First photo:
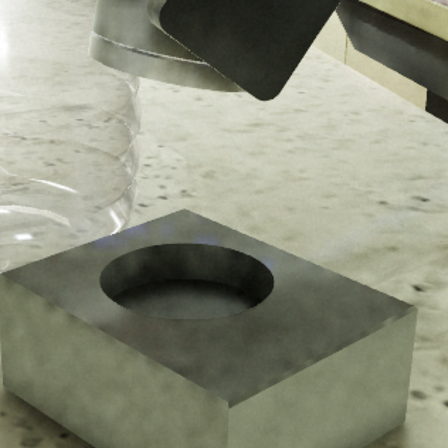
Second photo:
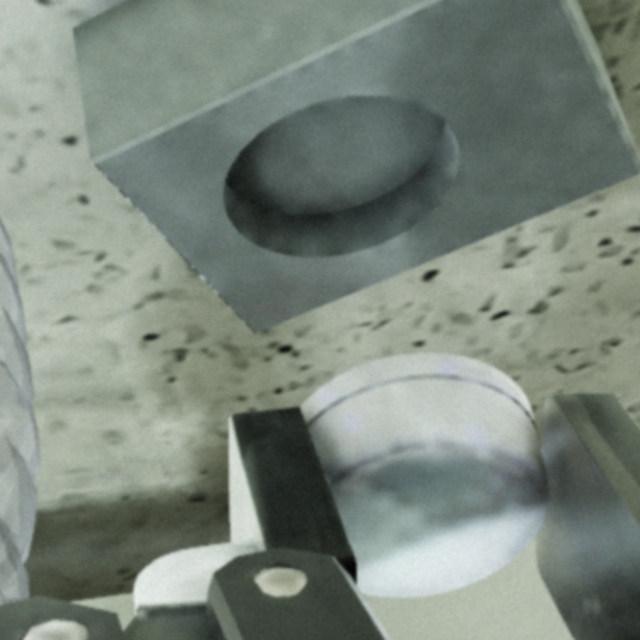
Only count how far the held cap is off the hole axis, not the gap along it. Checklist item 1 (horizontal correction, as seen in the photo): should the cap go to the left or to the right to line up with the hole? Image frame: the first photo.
Right

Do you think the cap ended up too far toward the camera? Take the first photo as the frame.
Yes

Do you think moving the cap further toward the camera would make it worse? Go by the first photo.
Yes

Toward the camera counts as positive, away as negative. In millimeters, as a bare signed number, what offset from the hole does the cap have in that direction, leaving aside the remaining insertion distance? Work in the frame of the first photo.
1.2

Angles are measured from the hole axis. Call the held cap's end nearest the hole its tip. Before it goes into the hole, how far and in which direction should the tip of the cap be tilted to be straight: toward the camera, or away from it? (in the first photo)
6° away from the camera

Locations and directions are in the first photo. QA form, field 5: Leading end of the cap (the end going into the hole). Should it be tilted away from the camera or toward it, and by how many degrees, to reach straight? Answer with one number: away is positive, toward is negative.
6°

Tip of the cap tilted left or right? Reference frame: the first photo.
Left

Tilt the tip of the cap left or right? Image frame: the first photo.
Right
